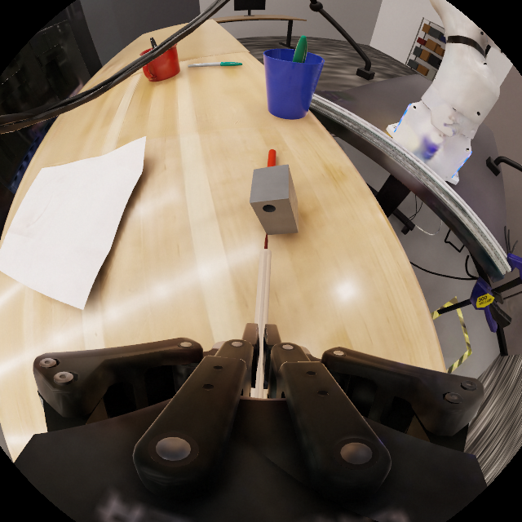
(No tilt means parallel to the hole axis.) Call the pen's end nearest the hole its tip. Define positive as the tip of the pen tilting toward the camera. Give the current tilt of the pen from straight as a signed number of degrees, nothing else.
-7.7
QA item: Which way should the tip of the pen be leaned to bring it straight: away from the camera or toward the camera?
The tip should be leaned 7.7° toward the camera.
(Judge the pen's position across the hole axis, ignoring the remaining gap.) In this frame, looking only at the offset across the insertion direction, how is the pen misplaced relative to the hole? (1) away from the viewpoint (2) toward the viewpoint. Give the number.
1
